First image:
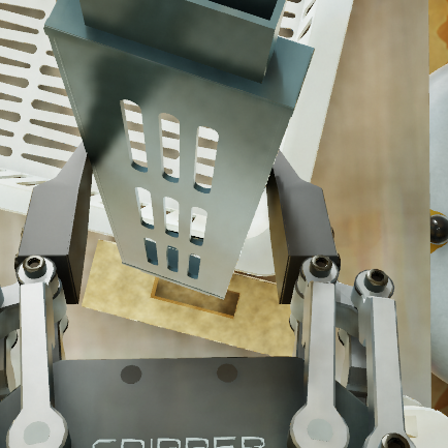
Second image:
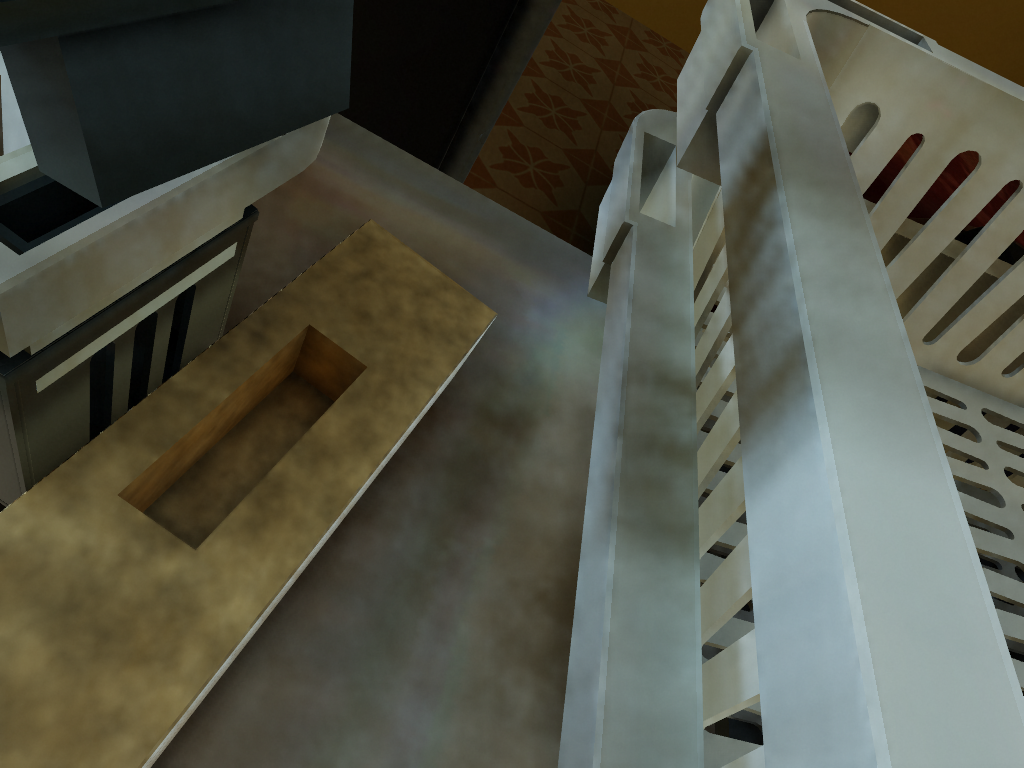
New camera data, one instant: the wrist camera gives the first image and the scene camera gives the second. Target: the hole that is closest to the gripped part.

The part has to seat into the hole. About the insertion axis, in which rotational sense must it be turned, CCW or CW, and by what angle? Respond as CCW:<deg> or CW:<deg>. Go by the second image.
CCW:5
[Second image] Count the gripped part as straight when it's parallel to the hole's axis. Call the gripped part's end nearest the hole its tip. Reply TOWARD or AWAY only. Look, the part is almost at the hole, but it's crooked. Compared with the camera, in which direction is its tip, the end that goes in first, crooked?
TOWARD
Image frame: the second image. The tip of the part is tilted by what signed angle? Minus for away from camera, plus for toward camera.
+10°
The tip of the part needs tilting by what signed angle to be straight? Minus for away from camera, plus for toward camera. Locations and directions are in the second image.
-10°
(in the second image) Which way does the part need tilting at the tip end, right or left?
Left
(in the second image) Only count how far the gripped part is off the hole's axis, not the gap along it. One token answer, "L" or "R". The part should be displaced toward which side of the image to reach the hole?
R
